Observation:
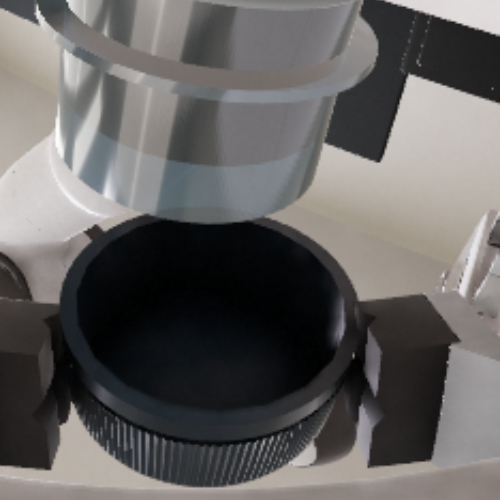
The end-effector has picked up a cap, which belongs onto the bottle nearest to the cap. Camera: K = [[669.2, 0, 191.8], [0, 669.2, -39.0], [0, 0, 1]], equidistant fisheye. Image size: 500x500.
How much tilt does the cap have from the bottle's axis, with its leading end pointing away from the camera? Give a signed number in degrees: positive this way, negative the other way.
-3.7

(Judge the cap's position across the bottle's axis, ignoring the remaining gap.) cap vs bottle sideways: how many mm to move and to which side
7.1 mm, left

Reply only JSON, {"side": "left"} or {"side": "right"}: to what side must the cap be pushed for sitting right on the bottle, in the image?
{"side": "left"}

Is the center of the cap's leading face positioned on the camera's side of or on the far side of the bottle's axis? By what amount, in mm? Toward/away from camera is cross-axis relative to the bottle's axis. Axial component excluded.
Camera's side, 7.4 mm

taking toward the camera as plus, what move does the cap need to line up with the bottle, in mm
-7.4 mm

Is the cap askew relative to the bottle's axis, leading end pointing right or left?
Left
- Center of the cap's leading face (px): (212, 300)
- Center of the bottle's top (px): (187, 140)
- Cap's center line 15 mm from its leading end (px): (203, 365)
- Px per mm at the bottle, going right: 8.1
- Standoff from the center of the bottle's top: 19.2 mm
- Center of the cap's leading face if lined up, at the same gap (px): (167, 254)
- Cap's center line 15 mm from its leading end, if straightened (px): (194, 369)
